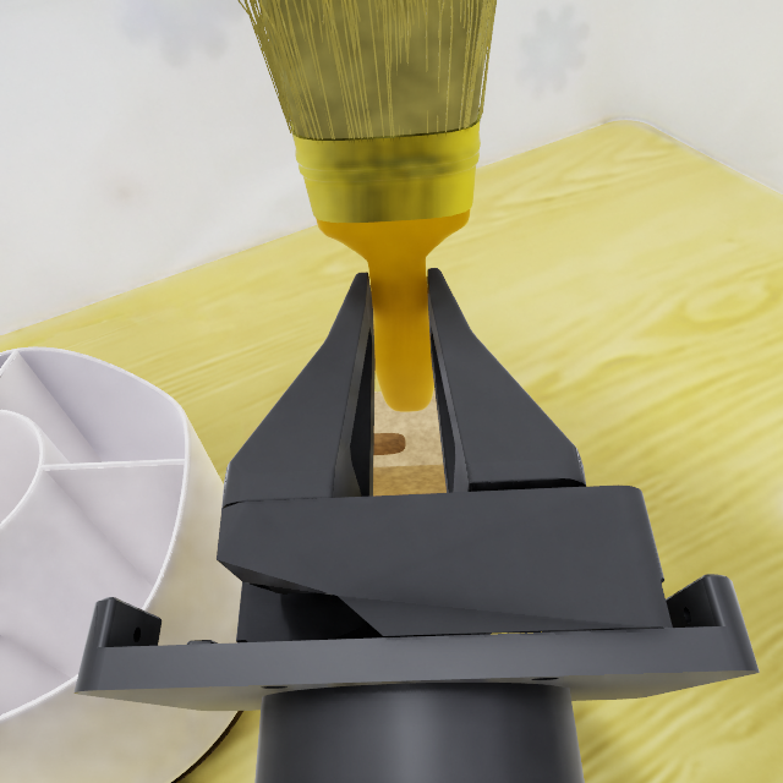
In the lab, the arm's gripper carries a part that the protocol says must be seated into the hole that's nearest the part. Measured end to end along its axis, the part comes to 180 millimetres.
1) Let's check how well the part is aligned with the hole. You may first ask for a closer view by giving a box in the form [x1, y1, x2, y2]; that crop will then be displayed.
[290, 220, 600, 530]
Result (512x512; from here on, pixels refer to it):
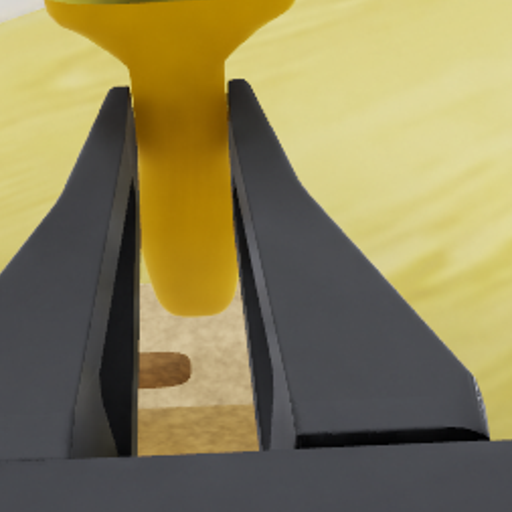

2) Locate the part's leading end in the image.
[197, 308]

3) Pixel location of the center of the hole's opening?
[148, 370]

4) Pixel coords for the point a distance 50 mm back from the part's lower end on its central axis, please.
[188, 207]

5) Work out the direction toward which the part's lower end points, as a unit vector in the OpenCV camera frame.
[0.06, 0.42, 0.90]

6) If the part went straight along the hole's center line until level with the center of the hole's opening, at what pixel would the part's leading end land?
[201, 364]

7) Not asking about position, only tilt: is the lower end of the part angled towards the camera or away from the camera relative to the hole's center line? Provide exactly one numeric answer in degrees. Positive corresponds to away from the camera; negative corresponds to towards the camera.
16
